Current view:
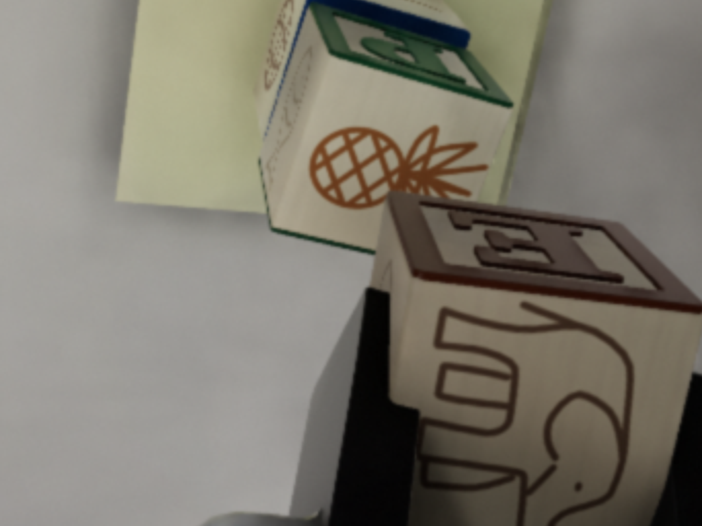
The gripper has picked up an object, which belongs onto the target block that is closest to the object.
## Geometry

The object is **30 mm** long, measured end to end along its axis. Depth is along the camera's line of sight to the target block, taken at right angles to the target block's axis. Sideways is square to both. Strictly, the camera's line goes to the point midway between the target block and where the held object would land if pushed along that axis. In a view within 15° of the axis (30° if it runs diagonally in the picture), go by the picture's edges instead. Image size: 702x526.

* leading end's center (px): [484, 320]
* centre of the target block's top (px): [394, 168]
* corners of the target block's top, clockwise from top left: [330, 48], [517, 104], [450, 274], [268, 232]
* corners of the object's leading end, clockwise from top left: [385, 188], [621, 221], [573, 440], [345, 419]
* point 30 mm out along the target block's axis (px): [435, 258]
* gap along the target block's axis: 37.4 mm
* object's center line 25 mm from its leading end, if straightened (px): [544, 443]
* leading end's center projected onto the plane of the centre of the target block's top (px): [423, 197]
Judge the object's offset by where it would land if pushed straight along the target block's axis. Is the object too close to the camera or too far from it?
Too far
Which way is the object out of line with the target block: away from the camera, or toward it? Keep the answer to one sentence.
It is out of line away from the camera.
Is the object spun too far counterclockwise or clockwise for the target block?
Counterclockwise
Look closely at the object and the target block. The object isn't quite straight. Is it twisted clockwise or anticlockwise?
anticlockwise
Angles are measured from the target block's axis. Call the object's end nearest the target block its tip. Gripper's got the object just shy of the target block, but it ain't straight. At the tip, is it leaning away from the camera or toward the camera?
Away
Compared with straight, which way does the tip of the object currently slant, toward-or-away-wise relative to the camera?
Away from the camera
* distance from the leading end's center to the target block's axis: 7.0 mm
